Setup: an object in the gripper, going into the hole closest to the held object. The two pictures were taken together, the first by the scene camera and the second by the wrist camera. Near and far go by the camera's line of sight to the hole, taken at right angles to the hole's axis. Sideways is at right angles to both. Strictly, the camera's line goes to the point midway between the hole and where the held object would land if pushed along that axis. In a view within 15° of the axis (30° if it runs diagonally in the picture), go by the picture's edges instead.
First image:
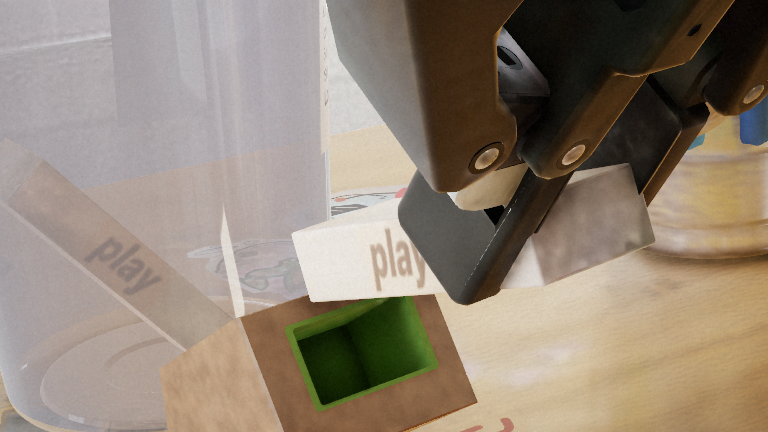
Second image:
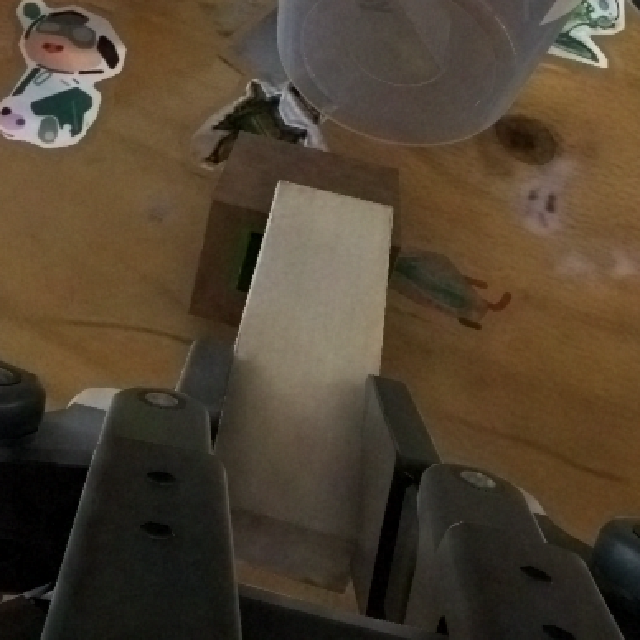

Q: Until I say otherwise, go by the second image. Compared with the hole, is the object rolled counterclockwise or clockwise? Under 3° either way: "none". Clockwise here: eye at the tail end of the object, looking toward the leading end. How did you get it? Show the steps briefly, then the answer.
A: Across its leading end, its midline runs from (273, 203) to (386, 230)
Matched to the hole, that would run from (273, 202) to (385, 231)
So it's rolled about 1° counterclockwise
So: none

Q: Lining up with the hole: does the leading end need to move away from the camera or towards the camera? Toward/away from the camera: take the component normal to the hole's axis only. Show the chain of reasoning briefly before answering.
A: The second image: leading end at (329, 217), hole at (297, 275)
The first image: leading end at (352, 249), hole at (363, 347)
Let g be the gap along the axis, d the offset away from the second image's camera, and s the offset to the right in the second image
s ≈ 4.8 mm
In the second image it looks -13.3 mm out along the axis: 0.5 g + 0.87 d - 0.02 s = -13.3
In the first image it looks -17.7 mm across the axis (down is positive): 1.0 d + 0.04 s = -17.7
Solving: g = 4.7 mm, d = -17.9 mm
So: away

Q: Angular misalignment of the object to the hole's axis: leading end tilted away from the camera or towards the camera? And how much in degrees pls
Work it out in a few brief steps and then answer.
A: Leading end at (329, 217)
50 mm back along its center line: (296, 405)
If it were straight, that would be at (312, 353)
The difference has a component of 59.0 px away from the camera
At about 5.11 px/mm, that's 59.0 / 5.11 = 11.5 mm
Its tail end leans asin(11.5 / 50) = 13° that way, so its leading end points towards the camera
So: 13° towards

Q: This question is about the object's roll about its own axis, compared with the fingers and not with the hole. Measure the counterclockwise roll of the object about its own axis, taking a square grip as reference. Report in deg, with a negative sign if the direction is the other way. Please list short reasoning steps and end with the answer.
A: Across its leading end, its midline runs from (273, 203) to (386, 230)
Square in the fingers, that would run from (273, 203) to (386, 231)
So it's rolled about 1° counterclockwise
So: 1
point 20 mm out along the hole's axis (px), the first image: (410, 322)
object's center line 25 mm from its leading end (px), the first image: (420, 242)
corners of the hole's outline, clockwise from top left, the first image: (291, 329), (402, 291), (432, 365), (321, 406)
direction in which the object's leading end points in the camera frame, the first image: [-0.52, 0.07, 0.85]
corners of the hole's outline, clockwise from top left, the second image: (248, 230), (363, 260), (346, 319), (234, 289)
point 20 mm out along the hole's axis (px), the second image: (289, 324)
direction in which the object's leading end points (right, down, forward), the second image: [0.22, -0.53, 0.82]
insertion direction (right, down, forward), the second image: [0.18, -0.33, 0.93]
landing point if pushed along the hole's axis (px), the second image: (330, 207)
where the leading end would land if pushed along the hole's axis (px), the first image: (342, 256)
